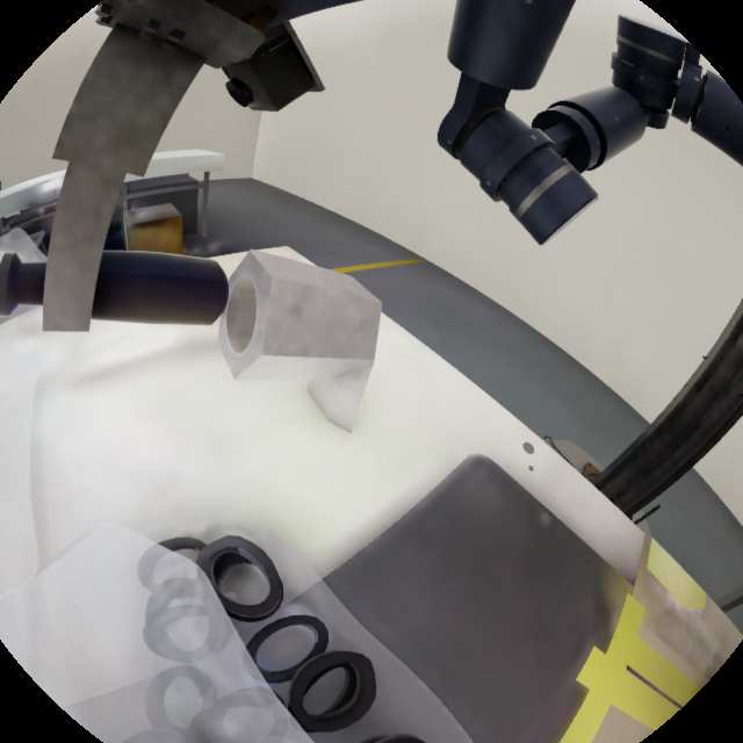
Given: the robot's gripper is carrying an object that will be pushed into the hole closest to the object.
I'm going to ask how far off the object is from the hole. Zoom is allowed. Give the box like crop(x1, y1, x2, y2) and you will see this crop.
crop(0, 100, 410, 510)
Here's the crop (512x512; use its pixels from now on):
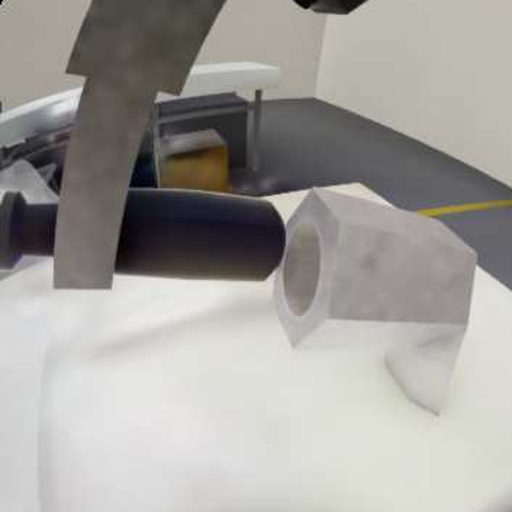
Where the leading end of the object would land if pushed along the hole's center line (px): (301, 246)
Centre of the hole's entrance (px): (300, 268)
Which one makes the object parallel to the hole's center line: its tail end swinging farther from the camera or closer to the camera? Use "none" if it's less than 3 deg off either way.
Farther
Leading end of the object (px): (272, 242)
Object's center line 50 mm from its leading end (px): (127, 233)
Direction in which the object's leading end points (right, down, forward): [0.58, -0.06, 0.81]
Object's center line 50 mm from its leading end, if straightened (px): (127, 226)
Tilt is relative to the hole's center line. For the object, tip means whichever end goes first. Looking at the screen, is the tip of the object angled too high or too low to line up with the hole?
Too high
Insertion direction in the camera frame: [0.66, 0.00, 0.75]
